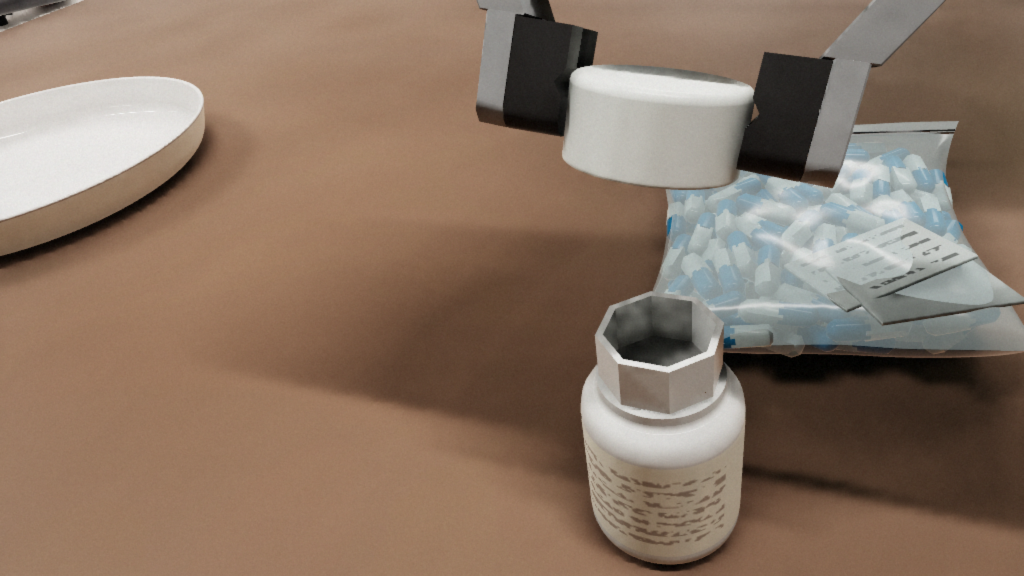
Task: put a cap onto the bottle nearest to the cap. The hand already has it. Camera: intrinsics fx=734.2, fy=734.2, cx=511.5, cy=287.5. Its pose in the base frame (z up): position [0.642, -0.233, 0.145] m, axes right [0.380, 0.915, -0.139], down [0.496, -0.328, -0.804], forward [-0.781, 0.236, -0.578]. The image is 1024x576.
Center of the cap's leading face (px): (649, 164)
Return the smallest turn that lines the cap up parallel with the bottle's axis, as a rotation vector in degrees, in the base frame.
[16, 6, 0]
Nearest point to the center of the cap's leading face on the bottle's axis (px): (654, 173)
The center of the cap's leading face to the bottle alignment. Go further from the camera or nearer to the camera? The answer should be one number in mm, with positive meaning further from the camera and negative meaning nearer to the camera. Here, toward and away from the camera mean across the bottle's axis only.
-3.4
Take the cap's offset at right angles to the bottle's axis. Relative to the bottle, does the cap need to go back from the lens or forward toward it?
Forward toward the lens, 3.4 mm.
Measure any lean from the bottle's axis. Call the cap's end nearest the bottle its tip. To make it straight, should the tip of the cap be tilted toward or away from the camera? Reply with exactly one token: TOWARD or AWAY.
AWAY
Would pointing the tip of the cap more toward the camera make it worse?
Yes
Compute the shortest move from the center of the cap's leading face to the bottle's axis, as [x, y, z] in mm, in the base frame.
[3.3, -1.1, 0.0]
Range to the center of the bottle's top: 14.3 cm
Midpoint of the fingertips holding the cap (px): (648, 157)
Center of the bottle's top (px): (658, 329)
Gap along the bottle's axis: 33.1 mm
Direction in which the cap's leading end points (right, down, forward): [-0.07, 0.91, 0.41]
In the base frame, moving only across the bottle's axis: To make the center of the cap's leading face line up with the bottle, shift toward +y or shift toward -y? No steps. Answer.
-y
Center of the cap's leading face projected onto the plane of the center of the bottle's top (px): (654, 318)
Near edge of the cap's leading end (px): (653, 189)
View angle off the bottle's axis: 50°
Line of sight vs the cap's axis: 76°
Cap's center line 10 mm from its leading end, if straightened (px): (647, 108)
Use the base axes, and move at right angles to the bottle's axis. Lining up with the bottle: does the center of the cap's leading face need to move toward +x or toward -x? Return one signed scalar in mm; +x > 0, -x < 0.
3.3
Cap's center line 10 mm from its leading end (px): (658, 104)
